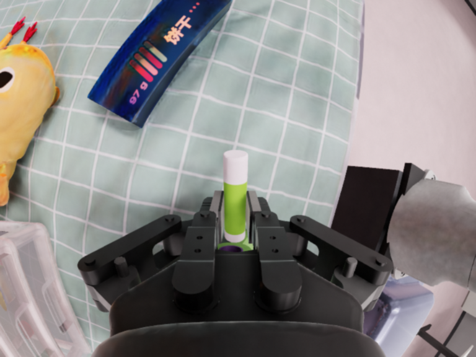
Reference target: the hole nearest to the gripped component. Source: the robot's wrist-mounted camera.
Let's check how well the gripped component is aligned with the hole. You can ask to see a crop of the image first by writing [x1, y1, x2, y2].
[170, 160, 290, 280]
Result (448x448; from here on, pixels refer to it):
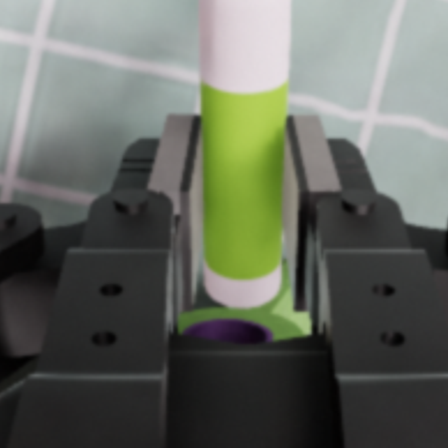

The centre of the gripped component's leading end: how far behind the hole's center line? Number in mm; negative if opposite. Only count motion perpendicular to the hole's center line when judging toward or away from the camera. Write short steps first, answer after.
Leading end at (242, 284), hole at (227, 336)
Gap along the axis ≈ 11.5 mm
Pushed straight in, it lands at (242, 333)
Its miss has a component of 3.1 px away from the viewer
Scale that way ≈ 1.84 px/mm
Offset = 3.1 / 1.84 = 1.7 mm
Answer: +1.7

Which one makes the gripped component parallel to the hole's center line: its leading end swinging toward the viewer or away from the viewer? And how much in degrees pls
toward, 20°
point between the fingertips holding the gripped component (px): (243, 175)
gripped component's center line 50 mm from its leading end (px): (244, 77)
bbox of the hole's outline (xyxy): [187, 320, 267, 353]
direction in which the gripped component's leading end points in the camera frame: [-0.01, 0.90, 0.44]
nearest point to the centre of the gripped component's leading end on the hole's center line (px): (226, 287)
